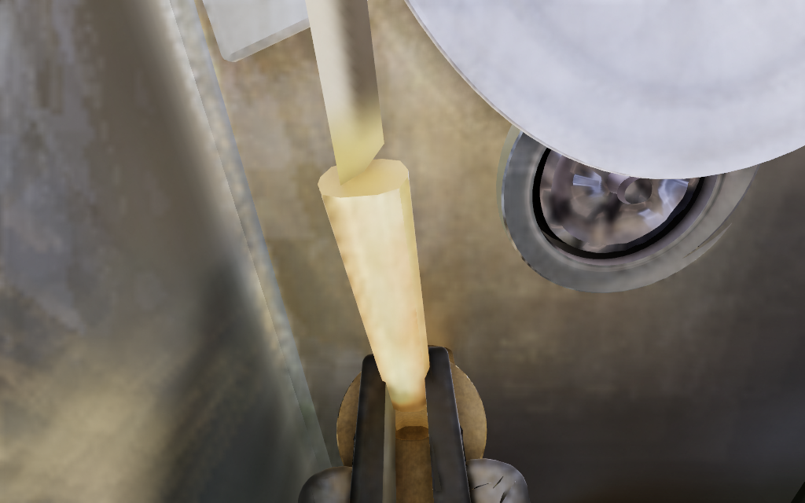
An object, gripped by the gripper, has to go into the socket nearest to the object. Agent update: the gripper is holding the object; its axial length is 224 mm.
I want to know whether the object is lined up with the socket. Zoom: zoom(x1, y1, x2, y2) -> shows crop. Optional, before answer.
zoom(280, 283, 500, 503)
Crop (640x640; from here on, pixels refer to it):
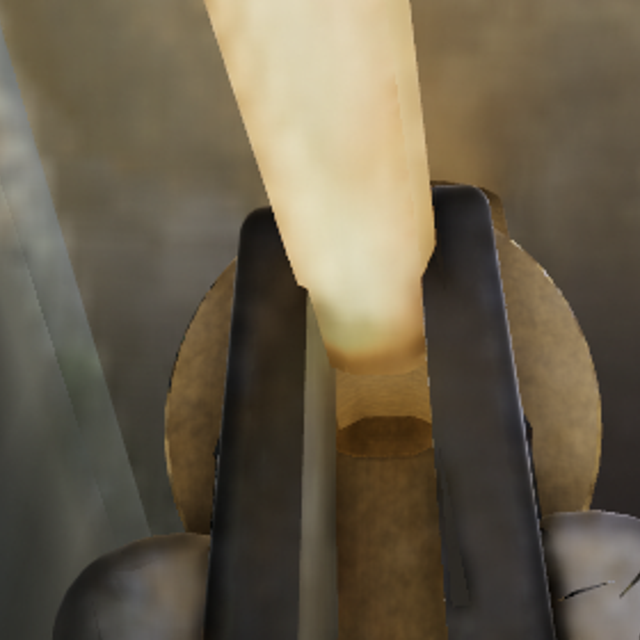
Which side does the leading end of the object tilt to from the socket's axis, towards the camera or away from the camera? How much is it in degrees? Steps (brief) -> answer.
If it were straight, the object would be seen about 23° from end-on
It's seen about 24° from end-on
Its rear end leans 24 - 23 = 1° away from the camera, so its leading end points towards the camera
=> 1 degree towards
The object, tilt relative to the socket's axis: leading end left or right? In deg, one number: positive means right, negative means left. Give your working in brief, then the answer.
Leading end at [378, 322]
30 mm back along its center line: [351, 154]
If it were straight, that would be at [355, 159]
The difference has a component of 3.7 px left
At about 12.95 px/mm, that's 3.7 / 12.95 = 0.3 mm
Its rear end leans asin(0.3 / 30) = 1° that way, so its leading end points right
=> 1
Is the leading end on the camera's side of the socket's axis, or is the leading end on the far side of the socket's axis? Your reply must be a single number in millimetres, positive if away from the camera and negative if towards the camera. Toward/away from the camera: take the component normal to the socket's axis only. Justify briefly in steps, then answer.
Leading end at [378, 322], socket at [379, 389]
Gap along the axis ≈ 7.8 mm
Pushed straight in, it lands at [383, 354]
Its miss has a component of 34.7 px away from the camera
Scale that way ≈ 10.08 px/mm
Offset = 34.7 / 10.08 = 3.4 mm
=> 3.4
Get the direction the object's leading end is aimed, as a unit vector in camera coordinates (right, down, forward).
[0.09, 0.73, 0.68]
